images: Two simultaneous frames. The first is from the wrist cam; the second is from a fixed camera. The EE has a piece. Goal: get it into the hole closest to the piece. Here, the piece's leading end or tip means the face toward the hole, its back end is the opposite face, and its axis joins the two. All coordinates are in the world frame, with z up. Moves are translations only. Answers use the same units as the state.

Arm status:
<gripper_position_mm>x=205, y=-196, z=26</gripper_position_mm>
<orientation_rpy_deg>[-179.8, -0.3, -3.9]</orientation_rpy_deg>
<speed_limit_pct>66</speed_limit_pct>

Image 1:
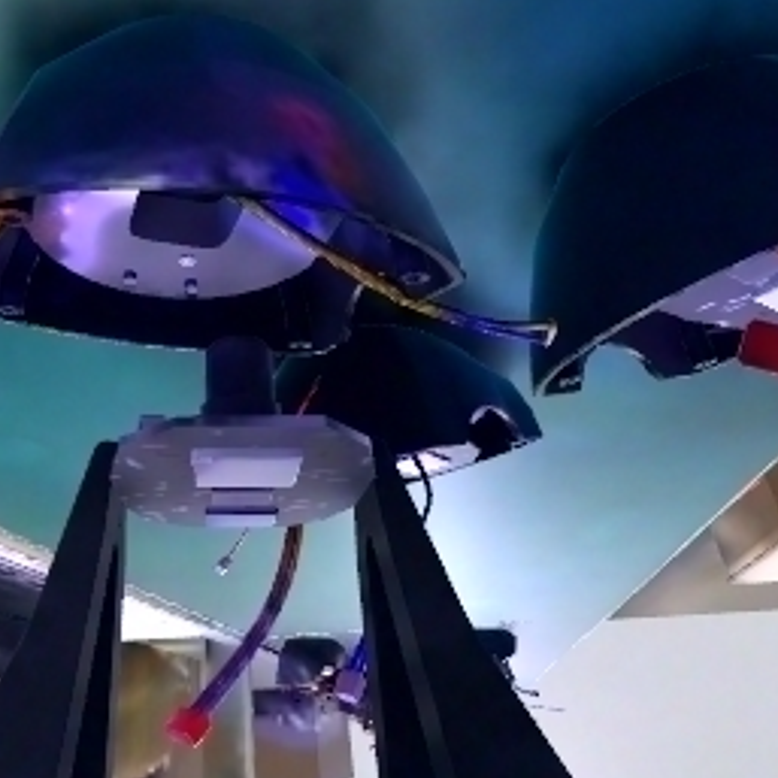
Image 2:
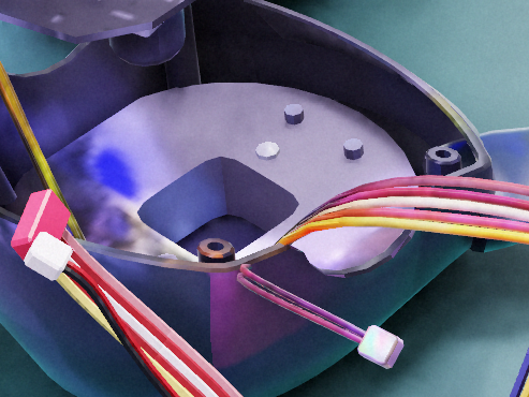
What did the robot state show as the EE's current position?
x=205, y=-196, z=26

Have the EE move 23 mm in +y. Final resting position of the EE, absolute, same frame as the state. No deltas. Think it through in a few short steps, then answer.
Now at x=205, y=-196, z=26
Move by x=0, y=23, z=0
x: 205 + 0 = 205
y: -196 + 23 = -173
z: 26 + 0 = 26
Final answer: x=205, y=-173, z=26

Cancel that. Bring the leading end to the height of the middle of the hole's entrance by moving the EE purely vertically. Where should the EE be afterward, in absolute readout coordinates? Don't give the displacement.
x=205, y=-196, z=-4
